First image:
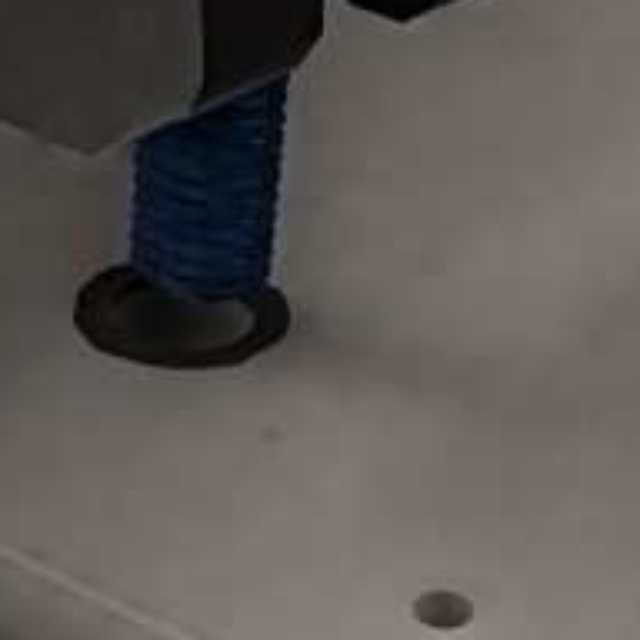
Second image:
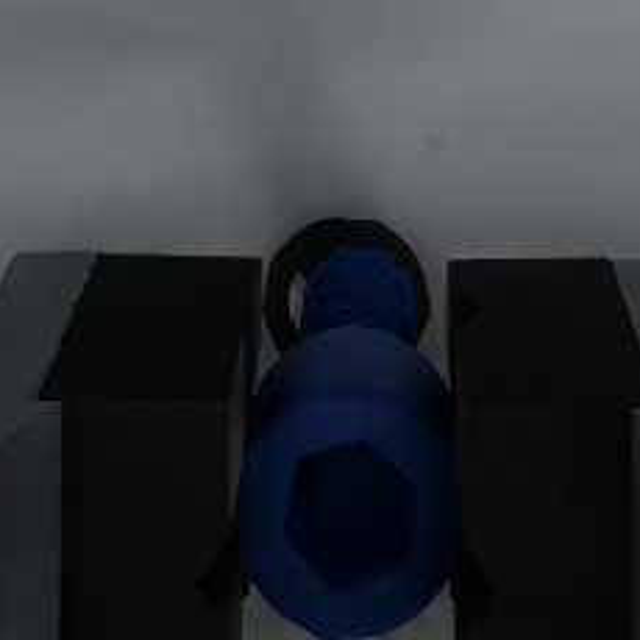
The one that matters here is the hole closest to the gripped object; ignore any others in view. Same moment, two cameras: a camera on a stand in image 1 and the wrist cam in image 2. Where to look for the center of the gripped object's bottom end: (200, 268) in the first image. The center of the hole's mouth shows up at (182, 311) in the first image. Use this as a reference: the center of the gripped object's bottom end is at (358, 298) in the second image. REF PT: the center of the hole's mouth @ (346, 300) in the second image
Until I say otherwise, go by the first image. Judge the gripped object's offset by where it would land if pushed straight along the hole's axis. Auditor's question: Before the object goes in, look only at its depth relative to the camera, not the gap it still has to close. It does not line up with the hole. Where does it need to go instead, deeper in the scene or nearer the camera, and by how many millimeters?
Deeper in the scene, 2.1 mm
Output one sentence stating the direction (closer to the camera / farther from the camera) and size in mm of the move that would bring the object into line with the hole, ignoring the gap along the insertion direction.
Move it 2.1 mm farther from the camera.
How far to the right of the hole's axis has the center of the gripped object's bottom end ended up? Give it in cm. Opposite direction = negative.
0.13
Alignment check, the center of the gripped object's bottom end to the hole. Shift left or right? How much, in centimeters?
0.13 cm left
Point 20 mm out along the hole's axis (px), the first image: (158, 1)
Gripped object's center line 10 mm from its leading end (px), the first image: (210, 118)
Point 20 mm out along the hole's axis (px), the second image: (356, 462)
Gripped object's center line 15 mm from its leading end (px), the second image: (354, 395)
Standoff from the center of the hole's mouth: 0.44 cm
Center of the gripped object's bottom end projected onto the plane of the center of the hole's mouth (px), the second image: (356, 269)
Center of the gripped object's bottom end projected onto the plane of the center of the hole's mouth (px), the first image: (205, 330)
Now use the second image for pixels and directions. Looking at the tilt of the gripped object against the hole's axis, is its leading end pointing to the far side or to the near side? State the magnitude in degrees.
5.6 degrees to the far side
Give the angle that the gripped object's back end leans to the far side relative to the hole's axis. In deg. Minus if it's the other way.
-5.6
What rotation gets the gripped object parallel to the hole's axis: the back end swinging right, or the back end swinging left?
Right
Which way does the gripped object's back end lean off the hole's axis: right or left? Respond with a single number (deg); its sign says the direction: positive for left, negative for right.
3.1
